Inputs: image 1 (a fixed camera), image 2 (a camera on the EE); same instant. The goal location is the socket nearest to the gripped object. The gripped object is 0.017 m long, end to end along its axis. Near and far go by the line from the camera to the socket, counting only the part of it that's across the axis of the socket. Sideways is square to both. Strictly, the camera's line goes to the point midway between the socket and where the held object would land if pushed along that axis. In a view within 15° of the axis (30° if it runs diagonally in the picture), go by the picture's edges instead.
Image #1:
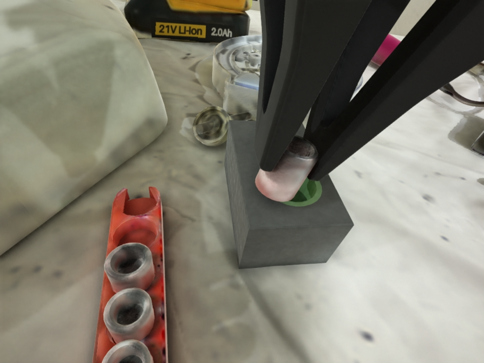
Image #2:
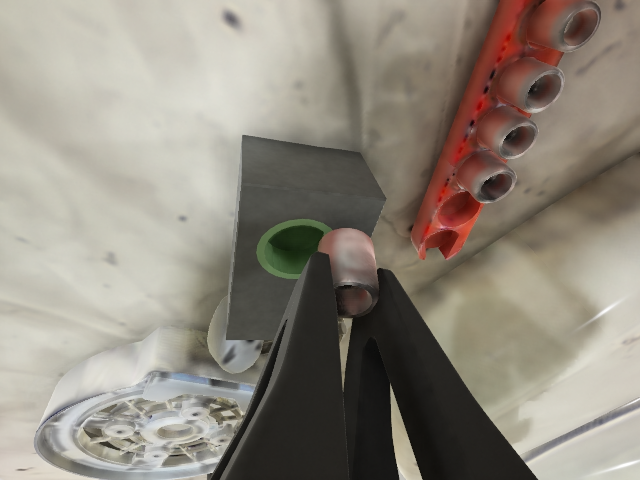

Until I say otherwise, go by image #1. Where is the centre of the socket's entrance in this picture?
[292, 183]
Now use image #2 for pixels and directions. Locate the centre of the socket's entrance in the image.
[298, 251]
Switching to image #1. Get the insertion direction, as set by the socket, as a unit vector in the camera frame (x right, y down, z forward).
[-0.13, 0.69, 0.71]
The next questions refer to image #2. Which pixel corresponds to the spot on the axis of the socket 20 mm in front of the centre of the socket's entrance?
[308, 309]
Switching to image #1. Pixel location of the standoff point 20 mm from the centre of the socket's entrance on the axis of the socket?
[308, 140]
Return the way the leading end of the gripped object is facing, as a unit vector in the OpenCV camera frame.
[-0.29, 0.72, 0.63]
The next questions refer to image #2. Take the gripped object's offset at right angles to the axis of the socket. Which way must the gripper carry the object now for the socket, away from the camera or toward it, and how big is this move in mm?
Away from the camera, 2.8 mm.
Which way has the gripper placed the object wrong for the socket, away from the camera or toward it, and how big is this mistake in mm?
Toward the camera, 2.8 mm.
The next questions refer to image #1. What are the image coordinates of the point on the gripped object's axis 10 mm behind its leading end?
[287, 163]
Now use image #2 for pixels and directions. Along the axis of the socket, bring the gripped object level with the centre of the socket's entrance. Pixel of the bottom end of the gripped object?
[339, 232]
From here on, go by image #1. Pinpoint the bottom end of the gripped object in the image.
[275, 186]
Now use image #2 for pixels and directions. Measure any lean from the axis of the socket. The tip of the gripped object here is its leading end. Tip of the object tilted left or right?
Right
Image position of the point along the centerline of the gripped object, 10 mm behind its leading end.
[347, 278]
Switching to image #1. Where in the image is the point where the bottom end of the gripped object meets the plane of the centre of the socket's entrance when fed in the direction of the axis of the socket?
[271, 199]
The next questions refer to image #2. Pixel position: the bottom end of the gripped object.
[345, 249]
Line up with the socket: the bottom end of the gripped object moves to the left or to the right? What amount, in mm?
12.0 mm left
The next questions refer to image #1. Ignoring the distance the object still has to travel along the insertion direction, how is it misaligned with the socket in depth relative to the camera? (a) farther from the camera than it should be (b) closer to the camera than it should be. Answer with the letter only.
b
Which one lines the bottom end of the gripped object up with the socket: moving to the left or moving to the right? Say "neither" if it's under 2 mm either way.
right
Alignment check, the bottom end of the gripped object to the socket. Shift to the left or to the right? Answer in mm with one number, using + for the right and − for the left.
5.2
